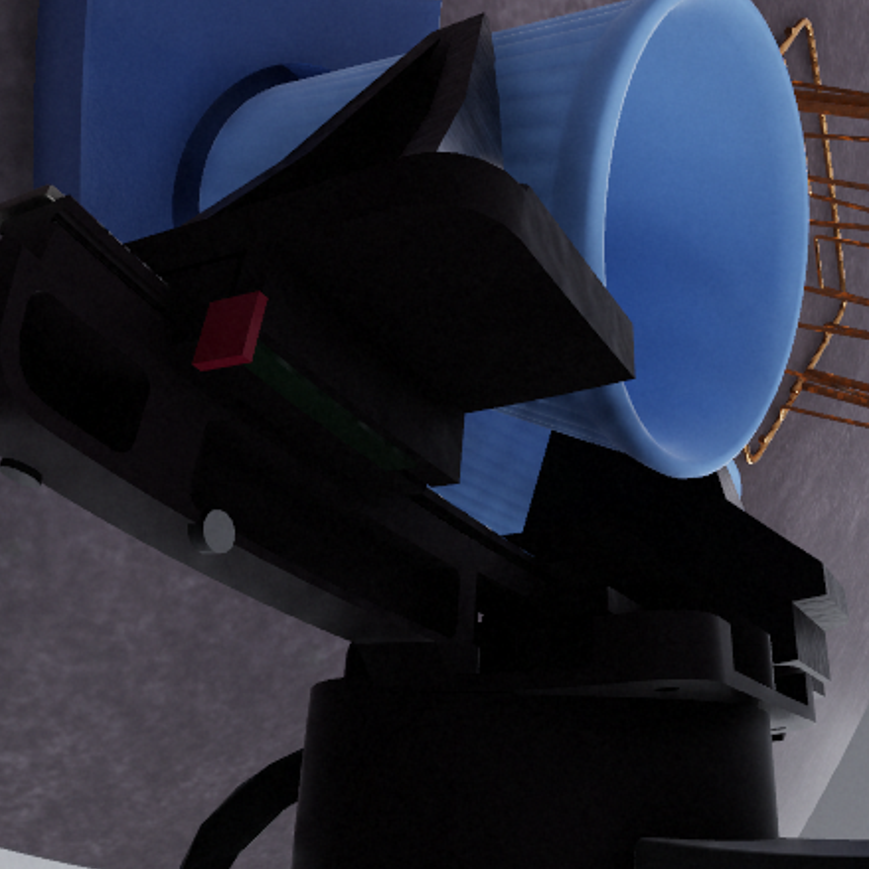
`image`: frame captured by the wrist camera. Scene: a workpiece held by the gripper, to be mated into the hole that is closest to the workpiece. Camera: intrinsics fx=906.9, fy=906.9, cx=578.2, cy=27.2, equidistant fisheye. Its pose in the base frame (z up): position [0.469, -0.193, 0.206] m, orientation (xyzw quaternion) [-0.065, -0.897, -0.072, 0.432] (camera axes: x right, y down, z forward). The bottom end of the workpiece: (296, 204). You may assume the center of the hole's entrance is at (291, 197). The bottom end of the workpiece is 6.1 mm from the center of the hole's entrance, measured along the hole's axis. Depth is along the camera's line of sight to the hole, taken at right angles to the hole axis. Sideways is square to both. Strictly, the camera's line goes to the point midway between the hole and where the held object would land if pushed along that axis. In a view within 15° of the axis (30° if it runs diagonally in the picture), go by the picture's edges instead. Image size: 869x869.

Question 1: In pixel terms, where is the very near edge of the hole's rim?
(182, 152)

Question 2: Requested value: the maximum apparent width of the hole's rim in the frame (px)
266 px

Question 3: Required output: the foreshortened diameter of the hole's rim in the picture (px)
215 px

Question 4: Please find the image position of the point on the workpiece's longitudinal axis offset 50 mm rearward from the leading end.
(463, 216)

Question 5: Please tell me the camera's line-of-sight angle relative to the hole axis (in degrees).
36 degrees

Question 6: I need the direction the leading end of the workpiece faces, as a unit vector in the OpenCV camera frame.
[-0.84, 0.08, 0.54]

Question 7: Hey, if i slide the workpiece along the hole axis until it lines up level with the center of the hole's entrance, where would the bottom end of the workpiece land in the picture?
(281, 199)

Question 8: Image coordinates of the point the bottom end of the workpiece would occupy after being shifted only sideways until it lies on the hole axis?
(306, 202)

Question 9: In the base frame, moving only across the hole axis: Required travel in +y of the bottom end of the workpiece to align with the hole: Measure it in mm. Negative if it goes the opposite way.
0

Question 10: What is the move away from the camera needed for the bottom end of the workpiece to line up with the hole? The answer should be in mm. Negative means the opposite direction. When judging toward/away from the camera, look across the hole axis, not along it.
3

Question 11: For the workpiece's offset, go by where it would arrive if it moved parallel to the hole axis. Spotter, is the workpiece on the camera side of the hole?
Yes

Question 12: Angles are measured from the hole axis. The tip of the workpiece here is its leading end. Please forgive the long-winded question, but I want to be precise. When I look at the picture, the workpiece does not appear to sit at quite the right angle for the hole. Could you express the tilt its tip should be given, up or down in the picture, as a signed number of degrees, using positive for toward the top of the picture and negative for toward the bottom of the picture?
+10°

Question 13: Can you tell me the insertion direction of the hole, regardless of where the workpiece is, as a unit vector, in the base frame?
[0.00, 0.00, -1.00]

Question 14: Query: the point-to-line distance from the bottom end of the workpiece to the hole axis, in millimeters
3 mm
